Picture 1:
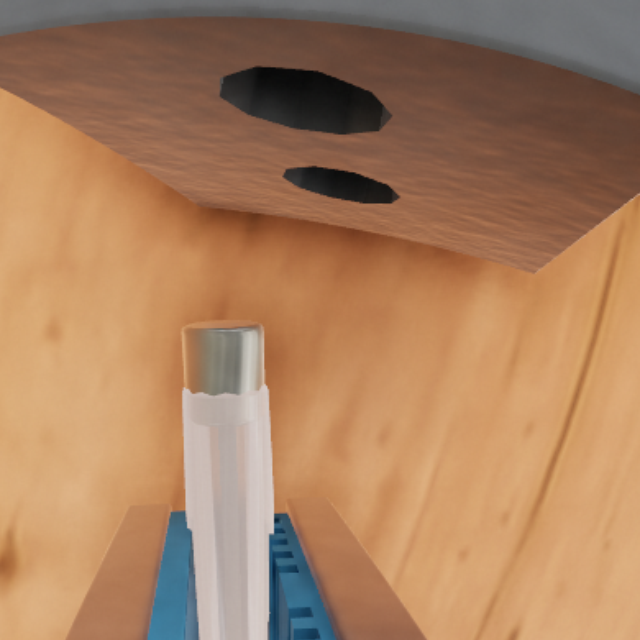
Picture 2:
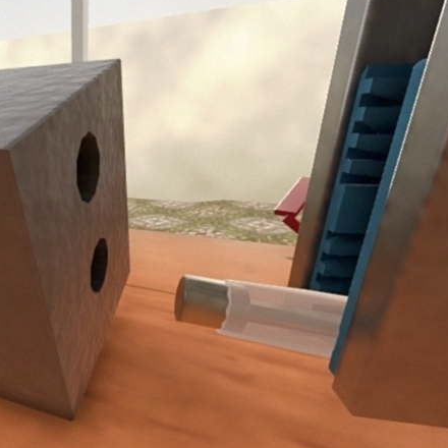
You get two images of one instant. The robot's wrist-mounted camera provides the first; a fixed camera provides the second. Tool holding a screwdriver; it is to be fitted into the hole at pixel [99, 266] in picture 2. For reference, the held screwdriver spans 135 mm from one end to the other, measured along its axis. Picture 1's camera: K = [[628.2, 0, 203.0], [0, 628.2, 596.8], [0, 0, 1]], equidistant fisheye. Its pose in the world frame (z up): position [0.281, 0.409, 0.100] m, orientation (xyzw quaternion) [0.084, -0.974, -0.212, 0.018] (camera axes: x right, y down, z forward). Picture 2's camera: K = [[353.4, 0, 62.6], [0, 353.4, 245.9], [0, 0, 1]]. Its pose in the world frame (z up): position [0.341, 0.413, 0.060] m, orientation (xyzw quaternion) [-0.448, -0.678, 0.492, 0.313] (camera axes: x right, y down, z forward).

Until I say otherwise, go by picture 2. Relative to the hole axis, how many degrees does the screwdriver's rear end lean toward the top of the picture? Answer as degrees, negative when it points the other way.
-1.1
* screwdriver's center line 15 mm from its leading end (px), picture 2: (265, 313)
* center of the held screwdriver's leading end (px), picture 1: (222, 323)
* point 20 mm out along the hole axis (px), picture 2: (192, 279)
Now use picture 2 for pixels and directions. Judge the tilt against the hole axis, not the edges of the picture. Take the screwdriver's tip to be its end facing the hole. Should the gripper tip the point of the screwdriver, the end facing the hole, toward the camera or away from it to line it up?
Away from it
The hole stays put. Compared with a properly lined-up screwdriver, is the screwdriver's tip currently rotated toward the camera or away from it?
The tip is rotated 14.5° toward the camera.
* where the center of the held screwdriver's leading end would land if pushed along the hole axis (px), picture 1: (251, 166)
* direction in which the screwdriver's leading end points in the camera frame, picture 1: [-0.05, -0.85, -0.52]
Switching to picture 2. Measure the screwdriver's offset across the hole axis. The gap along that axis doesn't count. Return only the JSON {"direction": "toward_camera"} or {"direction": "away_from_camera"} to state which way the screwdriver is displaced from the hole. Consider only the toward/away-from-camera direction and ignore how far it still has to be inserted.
{"direction": "toward_camera"}
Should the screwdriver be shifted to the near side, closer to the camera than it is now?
No
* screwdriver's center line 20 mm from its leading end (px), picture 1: (229, 490)
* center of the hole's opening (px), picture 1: (341, 185)
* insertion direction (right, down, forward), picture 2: [-0.91, -0.12, 0.39]
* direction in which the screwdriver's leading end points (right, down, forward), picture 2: [-0.98, -0.16, 0.14]
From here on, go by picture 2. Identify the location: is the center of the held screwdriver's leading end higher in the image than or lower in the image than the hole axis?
lower
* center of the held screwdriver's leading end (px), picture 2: (178, 298)
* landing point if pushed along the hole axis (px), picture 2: (84, 282)
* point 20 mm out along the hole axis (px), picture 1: (308, 353)
